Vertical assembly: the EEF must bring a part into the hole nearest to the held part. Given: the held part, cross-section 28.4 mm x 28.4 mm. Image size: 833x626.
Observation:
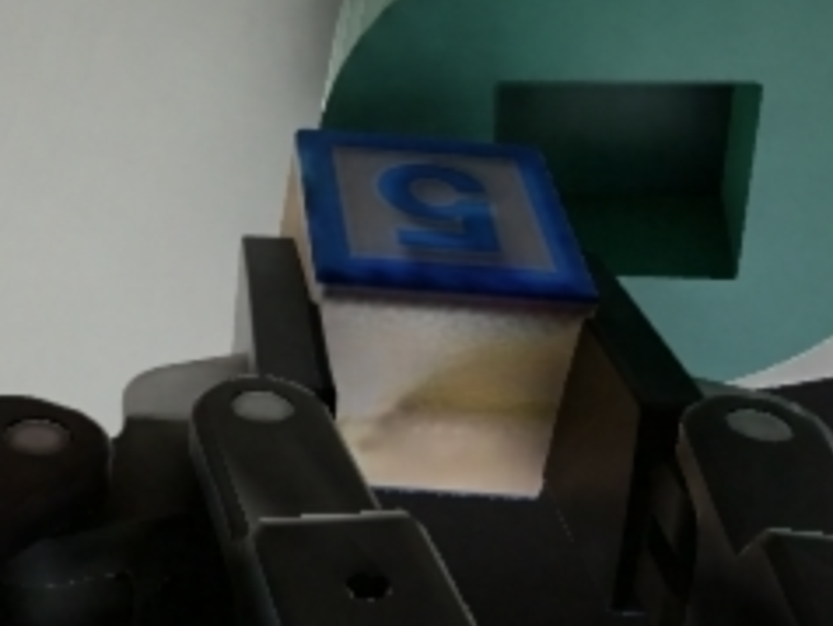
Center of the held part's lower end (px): [397, 234]
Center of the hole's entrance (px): [619, 183]
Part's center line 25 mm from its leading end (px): [428, 373]
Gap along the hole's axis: 10 mm
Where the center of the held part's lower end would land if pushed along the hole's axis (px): [402, 182]
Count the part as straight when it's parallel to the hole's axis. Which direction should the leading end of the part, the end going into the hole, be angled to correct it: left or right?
right
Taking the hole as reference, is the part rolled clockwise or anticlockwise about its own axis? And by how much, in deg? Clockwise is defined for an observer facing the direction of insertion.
Clockwise, 11.6°
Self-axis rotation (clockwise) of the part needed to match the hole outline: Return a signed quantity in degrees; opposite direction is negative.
-11.6
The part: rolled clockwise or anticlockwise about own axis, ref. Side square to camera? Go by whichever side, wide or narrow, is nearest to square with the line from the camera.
Clockwise
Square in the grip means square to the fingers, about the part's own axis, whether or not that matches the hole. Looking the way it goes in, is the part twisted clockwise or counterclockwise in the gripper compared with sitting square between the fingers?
It's twisted clockwise in the gripper.
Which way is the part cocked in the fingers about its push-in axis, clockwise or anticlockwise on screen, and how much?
clockwise, 2.2°
